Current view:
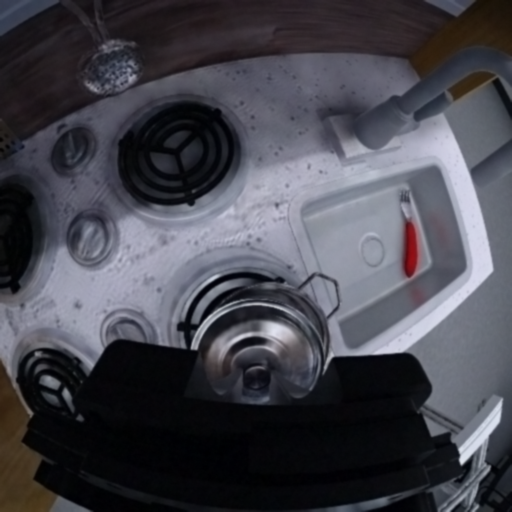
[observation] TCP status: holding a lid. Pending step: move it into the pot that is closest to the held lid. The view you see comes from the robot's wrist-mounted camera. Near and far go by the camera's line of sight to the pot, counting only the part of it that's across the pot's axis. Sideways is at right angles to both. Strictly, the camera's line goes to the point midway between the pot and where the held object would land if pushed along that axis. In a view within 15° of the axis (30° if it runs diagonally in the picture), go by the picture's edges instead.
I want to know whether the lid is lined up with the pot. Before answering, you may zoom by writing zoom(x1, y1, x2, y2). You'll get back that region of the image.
zoom(90, 260, 340, 510)
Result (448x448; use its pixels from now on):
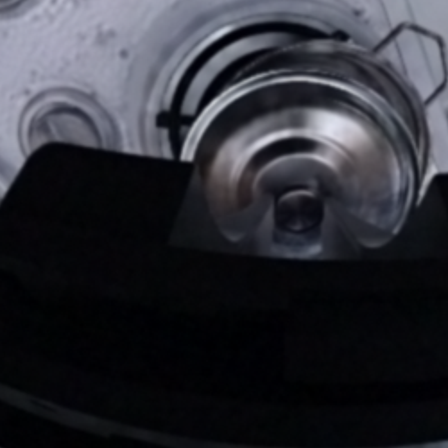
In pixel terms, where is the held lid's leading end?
(299, 187)
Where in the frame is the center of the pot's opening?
(320, 164)
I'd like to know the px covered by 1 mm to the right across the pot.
2.5
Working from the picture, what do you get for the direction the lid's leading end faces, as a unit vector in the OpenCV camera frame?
[0.02, 0.03, 1.00]
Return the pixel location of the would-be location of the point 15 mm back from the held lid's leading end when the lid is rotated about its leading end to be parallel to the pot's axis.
(307, 202)
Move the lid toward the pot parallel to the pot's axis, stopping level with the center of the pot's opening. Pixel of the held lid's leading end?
(293, 176)
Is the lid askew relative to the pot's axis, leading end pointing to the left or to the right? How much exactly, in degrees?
10 degrees right
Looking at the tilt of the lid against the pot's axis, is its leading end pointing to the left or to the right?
right
